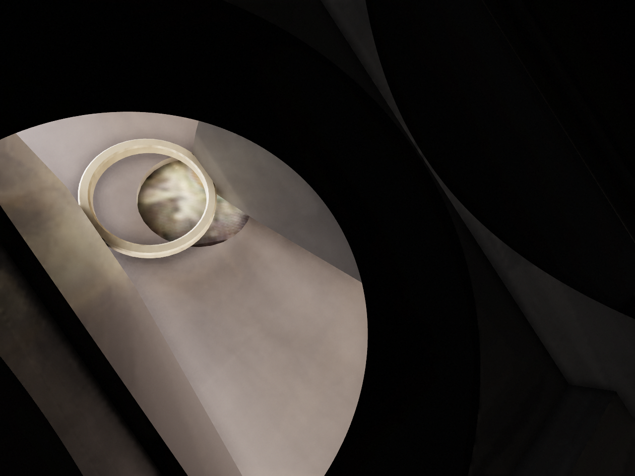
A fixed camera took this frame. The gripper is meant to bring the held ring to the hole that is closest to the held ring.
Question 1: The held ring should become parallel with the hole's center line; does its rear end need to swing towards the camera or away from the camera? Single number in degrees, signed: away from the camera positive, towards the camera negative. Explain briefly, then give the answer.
Bottom at (152, 199)
10 mm back along its center line: (148, 181)
If it were straight, that would be at (148, 174)
The difference has a component of 5.8 px towards the camera
At about 3.67 px/mm, that's 5.8 / 3.67 = 1.6 mm
Its rear end leans asin(1.6 / 10) = 9° that way, so its bottom points away from the camera
Final answer: 9

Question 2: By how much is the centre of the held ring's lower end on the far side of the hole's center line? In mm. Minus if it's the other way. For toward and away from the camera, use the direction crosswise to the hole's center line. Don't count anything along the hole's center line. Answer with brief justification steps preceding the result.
Bottom at (152, 199), hole at (197, 197)
Gap along the axis ≈ 6.6 mm
Pushed straight in, it lands at (154, 212)
Its miss has a component of 13.9 px towards the camera
Scale that way ≈ 3.15 px/mm
Offset = 13.9 / 3.15 = 4.4 mm
Final answer: -4.4

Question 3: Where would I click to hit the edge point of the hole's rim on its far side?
(193, 153)

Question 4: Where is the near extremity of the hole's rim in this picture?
(201, 247)

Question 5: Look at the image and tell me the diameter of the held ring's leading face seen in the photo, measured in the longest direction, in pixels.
134 px

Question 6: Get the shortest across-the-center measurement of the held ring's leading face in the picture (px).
113 px

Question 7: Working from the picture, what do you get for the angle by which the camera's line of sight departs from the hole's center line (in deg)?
33 degrees

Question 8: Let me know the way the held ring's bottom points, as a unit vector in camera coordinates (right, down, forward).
[-0.32, 0.31, 0.90]

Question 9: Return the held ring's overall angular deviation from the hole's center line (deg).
9 degrees
